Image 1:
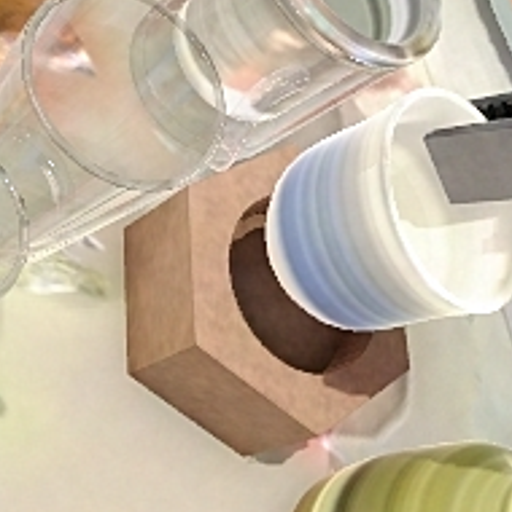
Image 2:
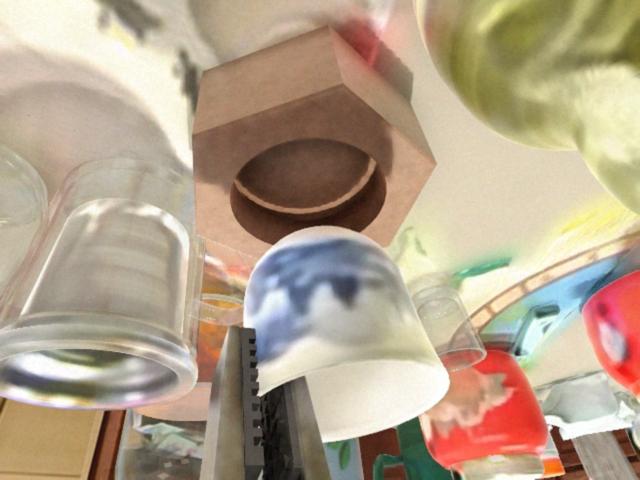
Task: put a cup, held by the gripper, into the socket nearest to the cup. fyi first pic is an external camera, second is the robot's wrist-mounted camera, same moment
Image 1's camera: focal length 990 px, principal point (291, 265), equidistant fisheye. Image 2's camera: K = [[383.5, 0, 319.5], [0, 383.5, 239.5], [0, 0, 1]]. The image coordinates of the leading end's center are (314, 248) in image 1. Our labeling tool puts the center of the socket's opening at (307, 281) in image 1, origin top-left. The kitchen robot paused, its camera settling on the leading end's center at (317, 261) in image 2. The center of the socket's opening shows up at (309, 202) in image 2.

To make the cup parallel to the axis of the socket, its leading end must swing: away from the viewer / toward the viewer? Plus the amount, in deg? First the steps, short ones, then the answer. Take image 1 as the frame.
If it were straight, the cup would be seen about 46° from end-on
It's seen about 47° from end-on
Its back end leans 47 - 46 = 1° away from the viewer, so its leading end points toward the viewer
Answer: away, 1 deg
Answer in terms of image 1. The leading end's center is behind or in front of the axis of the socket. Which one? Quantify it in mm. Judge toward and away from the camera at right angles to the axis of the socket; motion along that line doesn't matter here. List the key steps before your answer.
Image 1: leading end at (314, 248), socket at (307, 281)
Image 2: leading end at (317, 261), socket at (309, 202)
Let g be the gap along the axis, d the offset away from image 1's camera, and s the offset downward in image 1
s ≈ -8.5 mm
In image 1 it looks 6.5 mm out along the axis: 0.7 g + 0.72 d + 0.01 s = 6.5
In image 2 it looks 23.4 mm out along the axis: 0.72 g - 0.51 d - 0.46 s = 23.4
Solving: g = 19.9 mm, d = -10.2 mm
Answer: in front, 10.2 mm
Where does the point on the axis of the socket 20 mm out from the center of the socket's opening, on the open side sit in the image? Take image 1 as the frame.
(347, 263)
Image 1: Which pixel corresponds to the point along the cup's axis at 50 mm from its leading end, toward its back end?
(441, 204)
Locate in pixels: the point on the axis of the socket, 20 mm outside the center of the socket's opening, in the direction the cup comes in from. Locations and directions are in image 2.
(314, 241)
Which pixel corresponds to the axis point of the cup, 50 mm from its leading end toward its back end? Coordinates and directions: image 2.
(340, 383)
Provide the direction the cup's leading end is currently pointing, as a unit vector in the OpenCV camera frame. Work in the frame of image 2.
[-0.15, -0.72, 0.67]
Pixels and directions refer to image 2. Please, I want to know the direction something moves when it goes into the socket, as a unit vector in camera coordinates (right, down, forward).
[-0.10, -0.78, 0.62]
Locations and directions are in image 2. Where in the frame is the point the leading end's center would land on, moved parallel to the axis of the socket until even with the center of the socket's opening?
(312, 223)
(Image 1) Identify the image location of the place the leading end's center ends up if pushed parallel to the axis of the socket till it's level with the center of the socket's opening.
(275, 268)
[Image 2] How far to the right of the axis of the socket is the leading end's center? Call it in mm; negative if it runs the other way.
0.4
